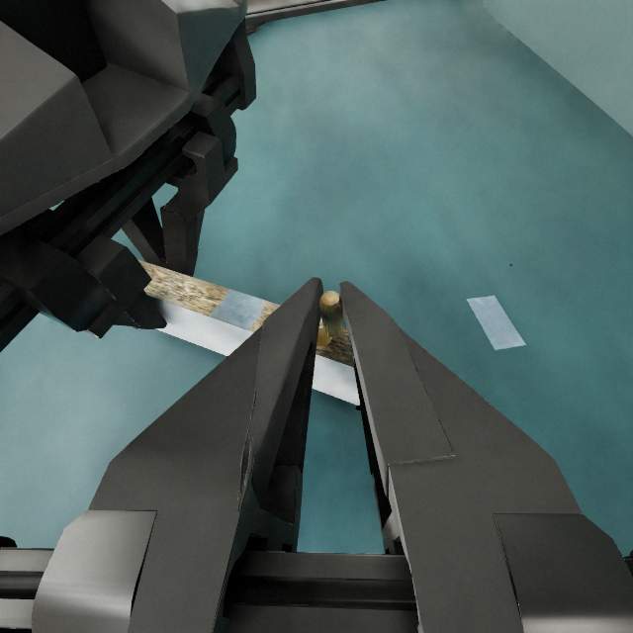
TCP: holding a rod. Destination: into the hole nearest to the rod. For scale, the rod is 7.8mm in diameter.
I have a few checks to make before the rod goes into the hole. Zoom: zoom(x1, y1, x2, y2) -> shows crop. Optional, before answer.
zoom(280, 270, 380, 370)
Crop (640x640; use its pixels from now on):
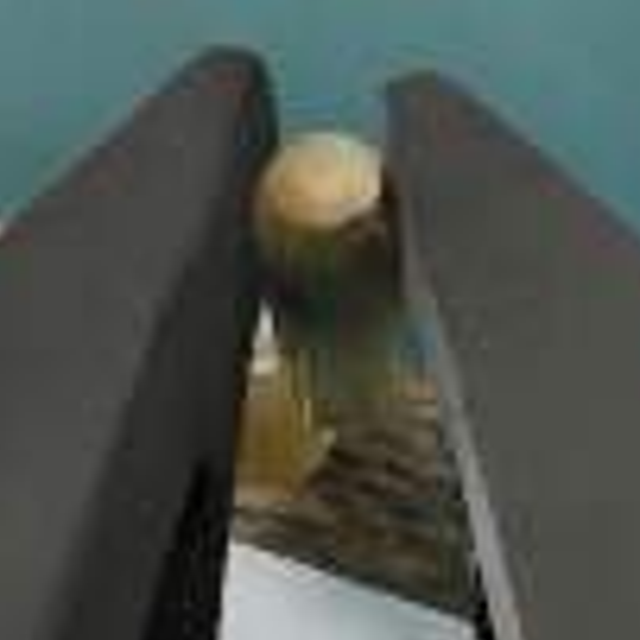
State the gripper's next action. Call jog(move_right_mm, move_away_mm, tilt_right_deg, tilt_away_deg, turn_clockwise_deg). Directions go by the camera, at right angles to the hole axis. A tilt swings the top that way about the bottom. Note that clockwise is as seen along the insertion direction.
jog(-5.0, -1.3, 1, 0, 0)
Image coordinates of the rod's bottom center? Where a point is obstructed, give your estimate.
(345,392)
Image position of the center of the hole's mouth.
(269,430)
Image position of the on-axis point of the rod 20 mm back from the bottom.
(328,224)
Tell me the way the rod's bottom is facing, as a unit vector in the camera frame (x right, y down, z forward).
[0.09, 0.50, 0.86]
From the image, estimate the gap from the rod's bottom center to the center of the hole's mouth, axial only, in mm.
1.8 mm
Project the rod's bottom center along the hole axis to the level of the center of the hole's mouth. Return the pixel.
(346,405)
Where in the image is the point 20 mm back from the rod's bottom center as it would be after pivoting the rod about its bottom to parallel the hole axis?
(336,225)
